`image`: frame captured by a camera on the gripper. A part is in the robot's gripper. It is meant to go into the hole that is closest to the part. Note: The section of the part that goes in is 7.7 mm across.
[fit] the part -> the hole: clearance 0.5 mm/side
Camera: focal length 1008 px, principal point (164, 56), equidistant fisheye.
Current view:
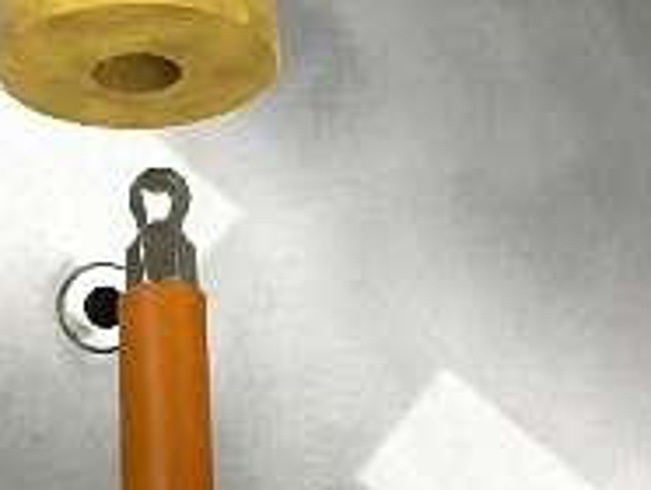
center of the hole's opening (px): (136, 74)
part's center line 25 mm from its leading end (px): (166, 442)
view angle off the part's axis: 65°
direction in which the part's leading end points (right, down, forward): [-0.03, -0.85, 0.53]
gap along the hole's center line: 10.3 mm
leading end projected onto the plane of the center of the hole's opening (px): (155, 75)
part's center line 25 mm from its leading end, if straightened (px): (167, 445)
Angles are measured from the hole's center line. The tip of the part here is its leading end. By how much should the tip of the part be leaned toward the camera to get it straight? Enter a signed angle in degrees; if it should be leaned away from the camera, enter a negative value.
5°
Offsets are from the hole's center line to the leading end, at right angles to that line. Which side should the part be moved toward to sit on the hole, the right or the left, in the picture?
left
